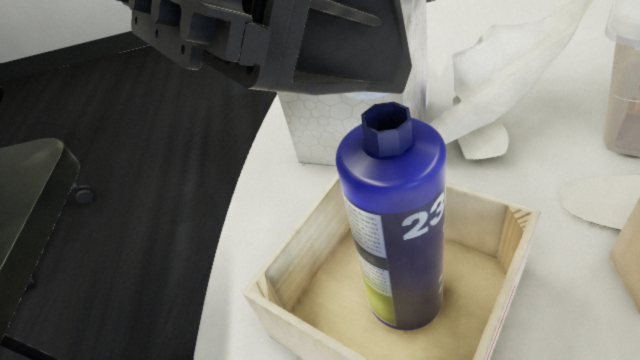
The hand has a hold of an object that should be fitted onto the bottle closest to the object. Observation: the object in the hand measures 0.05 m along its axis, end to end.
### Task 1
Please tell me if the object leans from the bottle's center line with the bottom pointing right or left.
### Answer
right
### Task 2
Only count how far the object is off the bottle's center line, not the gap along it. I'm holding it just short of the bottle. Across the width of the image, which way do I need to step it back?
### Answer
To the right.
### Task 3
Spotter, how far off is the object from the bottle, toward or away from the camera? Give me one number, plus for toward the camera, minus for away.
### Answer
-13.7 mm
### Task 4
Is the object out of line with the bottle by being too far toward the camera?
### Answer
No
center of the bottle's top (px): [385, 116]
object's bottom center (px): [371, 81]
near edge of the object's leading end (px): [373, 99]
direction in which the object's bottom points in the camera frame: [0.23, 0.71, 0.66]
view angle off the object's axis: 60 degrees
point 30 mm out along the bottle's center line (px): [379, 52]
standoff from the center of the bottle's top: 9.3 mm
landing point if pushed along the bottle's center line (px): [373, 99]
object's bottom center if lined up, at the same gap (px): [383, 98]
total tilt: 3 degrees
